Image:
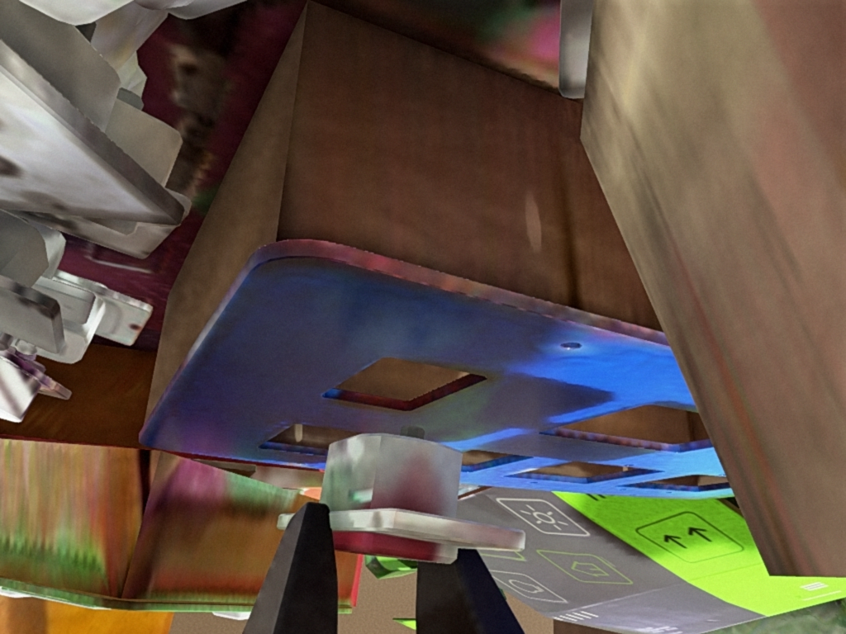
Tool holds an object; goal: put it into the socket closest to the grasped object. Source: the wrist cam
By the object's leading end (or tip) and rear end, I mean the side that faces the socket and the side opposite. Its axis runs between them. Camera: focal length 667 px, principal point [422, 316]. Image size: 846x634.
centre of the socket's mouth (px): [398, 386]
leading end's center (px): [396, 432]
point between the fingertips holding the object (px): [389, 518]
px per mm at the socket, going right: 5.3
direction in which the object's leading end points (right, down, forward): [0.12, -0.93, 0.36]
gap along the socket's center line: 8.3 mm
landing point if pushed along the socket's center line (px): [398, 389]

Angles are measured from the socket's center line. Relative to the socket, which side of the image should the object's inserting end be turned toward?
Left

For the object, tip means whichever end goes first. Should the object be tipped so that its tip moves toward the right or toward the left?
Its tip should move toward the left.

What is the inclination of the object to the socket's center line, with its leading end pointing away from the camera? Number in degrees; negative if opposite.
0

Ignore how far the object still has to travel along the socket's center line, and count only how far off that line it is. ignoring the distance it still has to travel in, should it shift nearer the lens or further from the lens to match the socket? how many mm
nearer the lens, 1.7 mm

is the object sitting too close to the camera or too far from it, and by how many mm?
too far from the camera, 1.7 mm
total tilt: 4°
